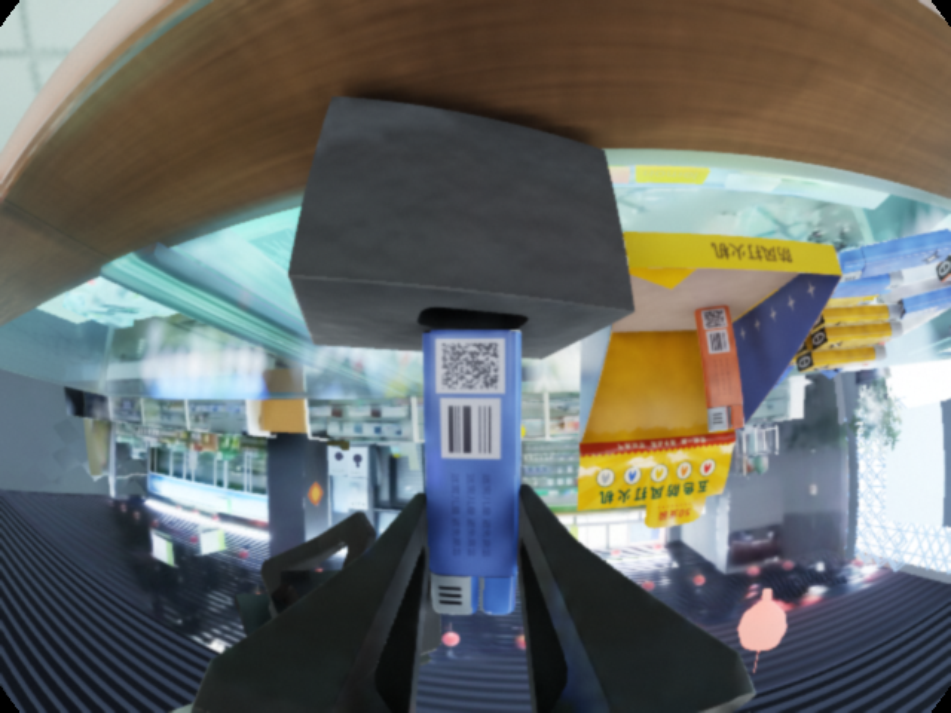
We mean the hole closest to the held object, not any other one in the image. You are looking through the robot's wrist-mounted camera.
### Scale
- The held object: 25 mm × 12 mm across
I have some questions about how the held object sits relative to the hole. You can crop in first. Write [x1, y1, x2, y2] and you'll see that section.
[190, 233, 670, 713]
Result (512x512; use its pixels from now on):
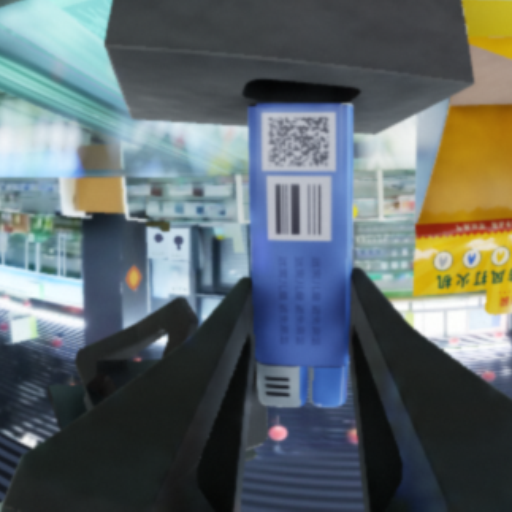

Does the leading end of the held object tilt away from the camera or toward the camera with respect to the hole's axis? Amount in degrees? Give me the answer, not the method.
Toward, 15 degrees

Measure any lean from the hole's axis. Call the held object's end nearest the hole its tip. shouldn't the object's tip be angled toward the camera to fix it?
no

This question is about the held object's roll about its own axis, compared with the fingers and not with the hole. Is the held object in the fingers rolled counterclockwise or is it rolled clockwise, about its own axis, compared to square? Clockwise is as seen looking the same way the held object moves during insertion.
Counterclockwise

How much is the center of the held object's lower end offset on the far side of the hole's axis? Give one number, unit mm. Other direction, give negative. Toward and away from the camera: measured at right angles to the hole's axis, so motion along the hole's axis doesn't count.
0

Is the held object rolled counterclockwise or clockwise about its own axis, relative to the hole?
Counterclockwise

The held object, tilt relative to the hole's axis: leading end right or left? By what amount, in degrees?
0 degrees

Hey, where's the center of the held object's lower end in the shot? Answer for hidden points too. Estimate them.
[301, 104]

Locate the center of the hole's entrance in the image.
[301, 93]

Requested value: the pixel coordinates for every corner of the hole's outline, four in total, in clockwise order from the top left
[249, 77], [366, 88], [343, 106], [239, 98]

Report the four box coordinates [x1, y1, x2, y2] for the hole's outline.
[239, 77, 366, 106]

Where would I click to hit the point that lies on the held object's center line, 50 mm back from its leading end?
[302, 300]

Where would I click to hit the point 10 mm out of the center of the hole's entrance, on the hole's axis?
[301, 133]

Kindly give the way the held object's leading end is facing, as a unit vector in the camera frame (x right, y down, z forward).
[-0.01, -1.00, -0.02]

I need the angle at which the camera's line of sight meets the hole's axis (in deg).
71 degrees

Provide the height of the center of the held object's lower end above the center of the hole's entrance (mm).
3 mm

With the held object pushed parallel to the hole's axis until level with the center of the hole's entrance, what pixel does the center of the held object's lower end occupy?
[301, 93]

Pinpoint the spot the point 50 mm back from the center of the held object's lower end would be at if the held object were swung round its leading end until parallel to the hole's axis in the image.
[302, 315]
